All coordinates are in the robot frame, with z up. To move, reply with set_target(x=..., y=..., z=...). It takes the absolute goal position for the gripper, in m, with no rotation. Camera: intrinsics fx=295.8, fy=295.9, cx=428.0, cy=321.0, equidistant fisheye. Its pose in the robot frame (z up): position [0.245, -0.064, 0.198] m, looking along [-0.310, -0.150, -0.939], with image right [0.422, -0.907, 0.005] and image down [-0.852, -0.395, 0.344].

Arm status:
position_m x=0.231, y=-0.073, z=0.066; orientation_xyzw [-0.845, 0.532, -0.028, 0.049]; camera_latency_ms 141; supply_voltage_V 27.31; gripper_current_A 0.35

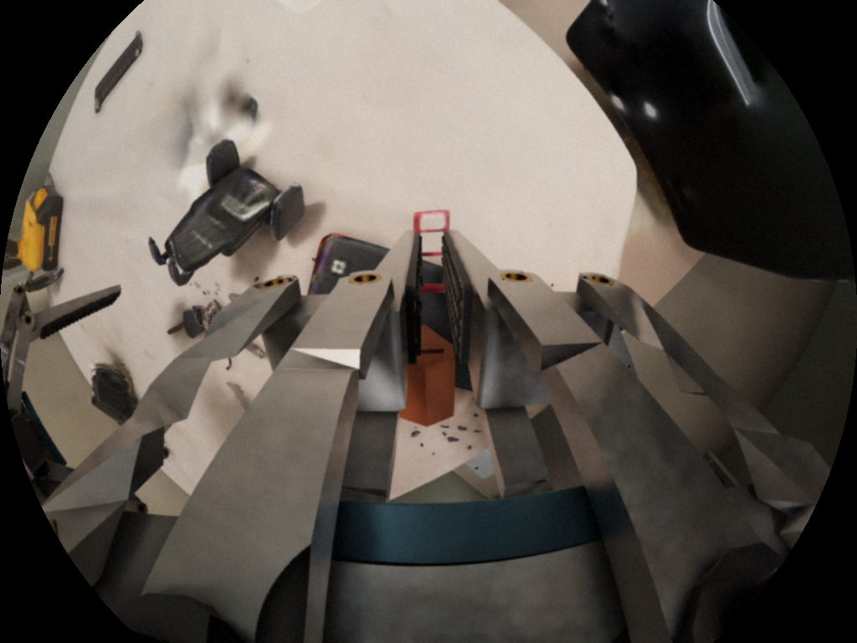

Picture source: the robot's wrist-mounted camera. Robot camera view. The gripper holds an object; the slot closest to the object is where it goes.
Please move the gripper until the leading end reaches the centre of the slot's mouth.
set_target(x=0.199, y=-0.084, z=0.060)
